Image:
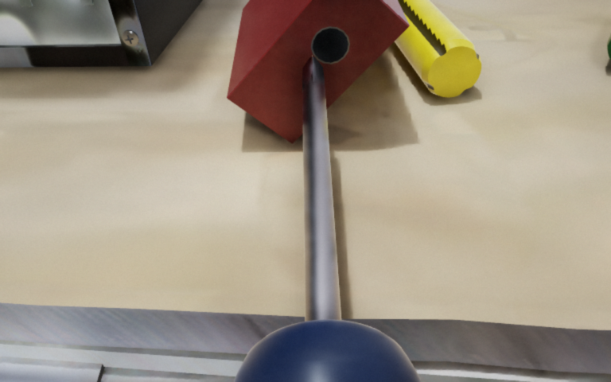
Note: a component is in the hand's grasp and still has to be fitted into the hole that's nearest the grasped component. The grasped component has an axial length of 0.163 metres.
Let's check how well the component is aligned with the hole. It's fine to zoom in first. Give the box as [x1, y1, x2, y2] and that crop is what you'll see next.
[240, 0, 380, 140]
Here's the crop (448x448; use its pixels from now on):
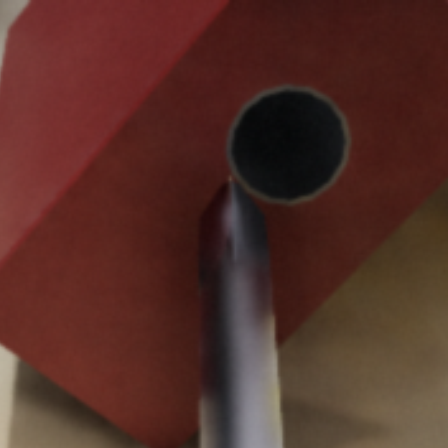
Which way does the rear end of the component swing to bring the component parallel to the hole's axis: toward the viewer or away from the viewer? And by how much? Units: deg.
4° toward
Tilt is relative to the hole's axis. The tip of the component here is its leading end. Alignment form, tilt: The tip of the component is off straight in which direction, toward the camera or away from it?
The tip is off straight by 4° toward the camera.
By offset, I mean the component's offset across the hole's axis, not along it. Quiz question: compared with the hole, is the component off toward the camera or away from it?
Away from it
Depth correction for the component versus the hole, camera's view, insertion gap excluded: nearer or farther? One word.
nearer
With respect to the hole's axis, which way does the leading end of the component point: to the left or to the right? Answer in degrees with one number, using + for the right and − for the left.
+2
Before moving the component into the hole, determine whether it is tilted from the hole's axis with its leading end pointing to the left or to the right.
right
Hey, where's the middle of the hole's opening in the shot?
(288, 146)
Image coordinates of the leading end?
(230, 183)
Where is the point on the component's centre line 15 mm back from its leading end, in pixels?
(235, 301)
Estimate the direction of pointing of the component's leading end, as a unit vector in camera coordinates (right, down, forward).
[-0.01, -0.68, 0.74]
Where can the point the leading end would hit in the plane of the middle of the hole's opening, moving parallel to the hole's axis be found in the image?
(230, 177)
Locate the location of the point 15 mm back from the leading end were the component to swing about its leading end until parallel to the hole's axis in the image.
(239, 286)
